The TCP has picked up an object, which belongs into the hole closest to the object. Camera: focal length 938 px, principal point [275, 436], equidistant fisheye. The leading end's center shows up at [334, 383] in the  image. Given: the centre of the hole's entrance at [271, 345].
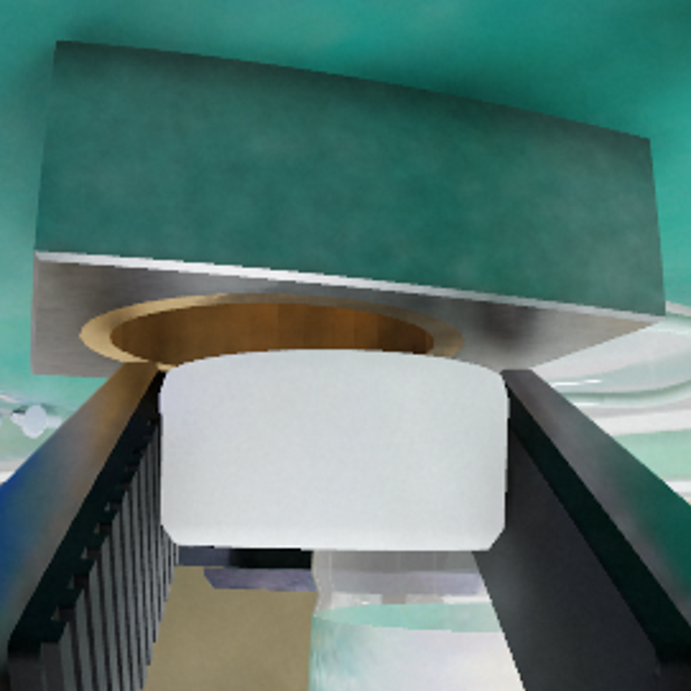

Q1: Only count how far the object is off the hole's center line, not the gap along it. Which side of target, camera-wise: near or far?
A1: Near.
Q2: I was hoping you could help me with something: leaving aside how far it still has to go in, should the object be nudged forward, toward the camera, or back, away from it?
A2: back
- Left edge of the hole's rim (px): [112, 344]
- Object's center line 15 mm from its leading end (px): [332, 527]
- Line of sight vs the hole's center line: 78 degrees
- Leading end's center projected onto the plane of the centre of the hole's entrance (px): [334, 329]
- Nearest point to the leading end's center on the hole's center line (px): [271, 394]
